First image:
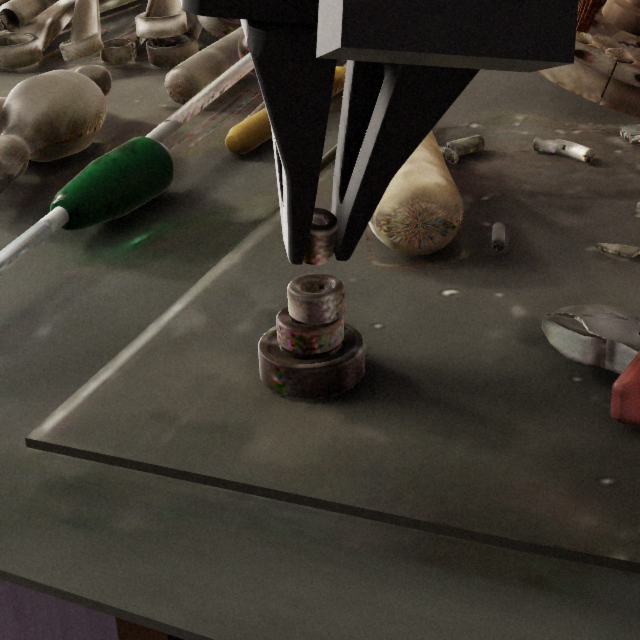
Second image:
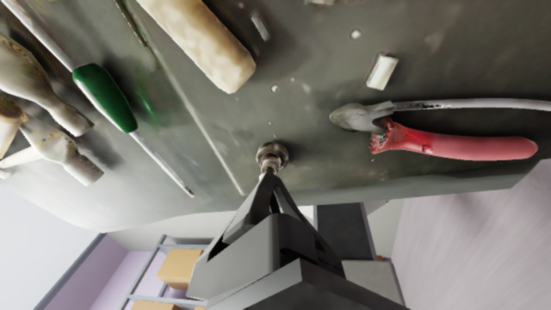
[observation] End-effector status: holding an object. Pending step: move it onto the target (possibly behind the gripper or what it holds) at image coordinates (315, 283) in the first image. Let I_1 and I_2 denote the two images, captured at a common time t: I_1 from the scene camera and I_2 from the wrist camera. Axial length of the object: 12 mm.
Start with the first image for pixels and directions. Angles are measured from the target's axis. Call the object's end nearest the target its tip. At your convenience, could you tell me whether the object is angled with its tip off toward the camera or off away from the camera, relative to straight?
Away
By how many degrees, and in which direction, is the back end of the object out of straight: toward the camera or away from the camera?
14°, toward the camera
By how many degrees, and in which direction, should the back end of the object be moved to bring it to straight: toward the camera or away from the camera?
14°, away from the camera
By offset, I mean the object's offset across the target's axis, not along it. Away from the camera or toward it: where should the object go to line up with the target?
Toward it
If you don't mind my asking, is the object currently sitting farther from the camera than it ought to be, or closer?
farther
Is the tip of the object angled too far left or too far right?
Too far left
